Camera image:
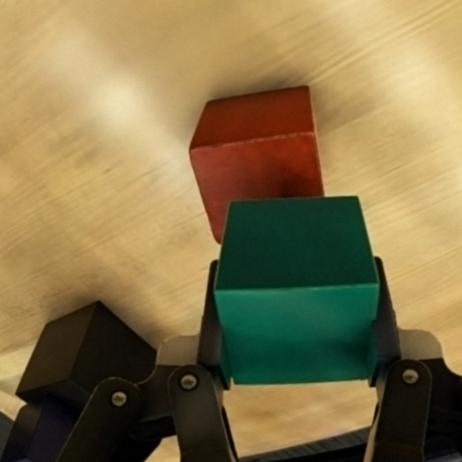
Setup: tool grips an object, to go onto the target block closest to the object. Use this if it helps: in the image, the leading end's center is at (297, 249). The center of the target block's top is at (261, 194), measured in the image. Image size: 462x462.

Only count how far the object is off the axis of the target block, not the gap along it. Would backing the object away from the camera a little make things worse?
Yes
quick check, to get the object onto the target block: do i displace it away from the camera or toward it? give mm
toward the camera, 5.2 mm
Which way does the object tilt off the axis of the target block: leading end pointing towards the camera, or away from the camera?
Away
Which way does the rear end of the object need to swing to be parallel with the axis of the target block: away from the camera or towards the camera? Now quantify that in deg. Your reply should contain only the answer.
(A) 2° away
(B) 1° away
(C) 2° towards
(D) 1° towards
A
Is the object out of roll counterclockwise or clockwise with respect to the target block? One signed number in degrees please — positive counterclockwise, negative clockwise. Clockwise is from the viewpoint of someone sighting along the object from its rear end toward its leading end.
-6
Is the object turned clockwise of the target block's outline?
Yes.
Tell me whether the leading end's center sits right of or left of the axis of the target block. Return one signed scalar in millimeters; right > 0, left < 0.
14.3
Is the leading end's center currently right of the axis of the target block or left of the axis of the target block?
Right
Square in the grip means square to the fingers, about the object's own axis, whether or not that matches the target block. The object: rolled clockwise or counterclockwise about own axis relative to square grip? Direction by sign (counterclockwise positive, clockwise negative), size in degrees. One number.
2
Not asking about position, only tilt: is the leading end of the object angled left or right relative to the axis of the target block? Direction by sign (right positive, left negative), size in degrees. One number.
0
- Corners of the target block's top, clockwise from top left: (185, 149), (315, 131), (330, 234), (216, 248)
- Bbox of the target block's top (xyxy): [185, 131, 330, 248]
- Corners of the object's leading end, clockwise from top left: (228, 199), (360, 193), (356, 290), (242, 295)
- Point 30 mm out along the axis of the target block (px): (257, 242)
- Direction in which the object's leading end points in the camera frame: [-0.03, -0.49, 0.87]
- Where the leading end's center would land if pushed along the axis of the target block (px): (296, 206)
